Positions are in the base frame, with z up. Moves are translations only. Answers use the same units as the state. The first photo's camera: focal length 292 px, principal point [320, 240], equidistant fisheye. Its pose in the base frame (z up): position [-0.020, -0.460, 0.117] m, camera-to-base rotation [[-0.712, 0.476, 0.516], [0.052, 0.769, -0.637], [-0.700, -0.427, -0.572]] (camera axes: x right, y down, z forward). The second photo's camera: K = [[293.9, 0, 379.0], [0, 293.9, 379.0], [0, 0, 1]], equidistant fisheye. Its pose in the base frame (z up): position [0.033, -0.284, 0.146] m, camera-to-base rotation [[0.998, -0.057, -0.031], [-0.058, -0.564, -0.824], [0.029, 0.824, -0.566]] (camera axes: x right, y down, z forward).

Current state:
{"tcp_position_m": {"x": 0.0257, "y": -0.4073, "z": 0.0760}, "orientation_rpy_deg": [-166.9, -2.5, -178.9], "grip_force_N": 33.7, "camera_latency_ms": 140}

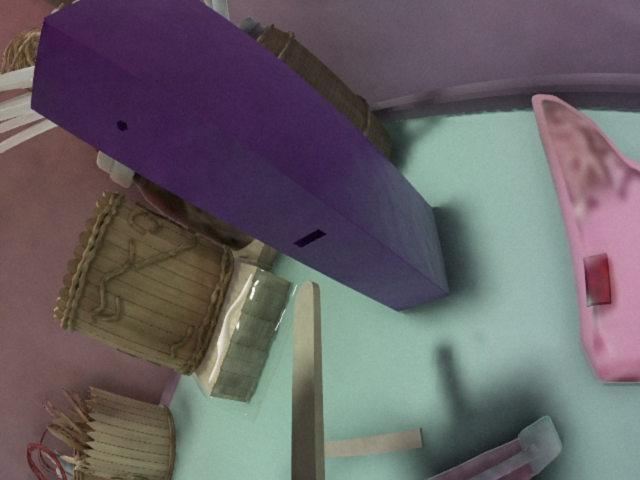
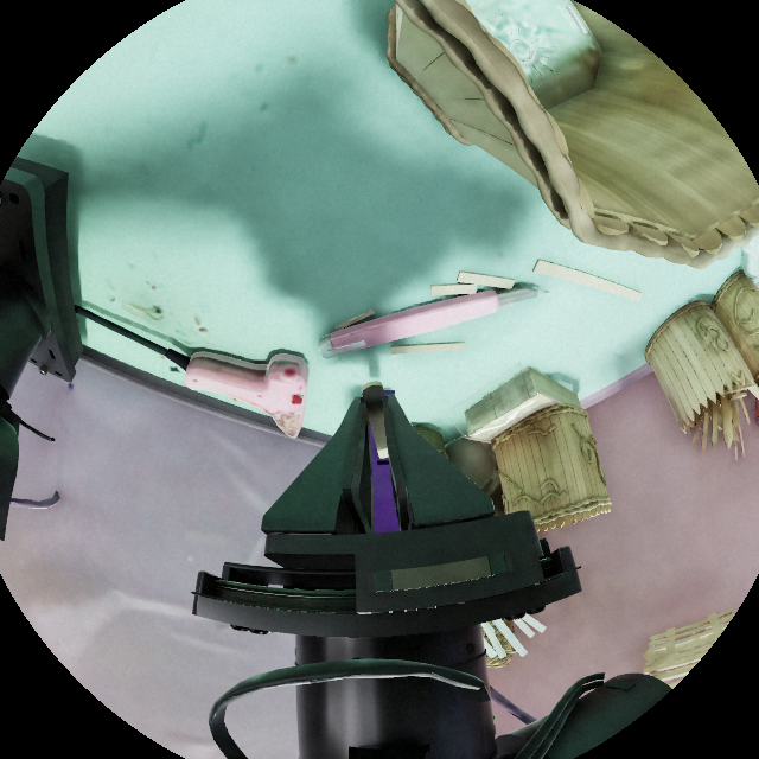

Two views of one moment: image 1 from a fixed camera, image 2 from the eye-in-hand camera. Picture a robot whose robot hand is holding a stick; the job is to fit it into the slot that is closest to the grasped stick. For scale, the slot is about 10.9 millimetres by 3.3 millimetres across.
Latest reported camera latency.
140 ms
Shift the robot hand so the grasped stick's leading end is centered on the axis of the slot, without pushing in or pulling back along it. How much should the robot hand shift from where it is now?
{"x": 0.0002, "y": 0.0000, "z": 0.0001}
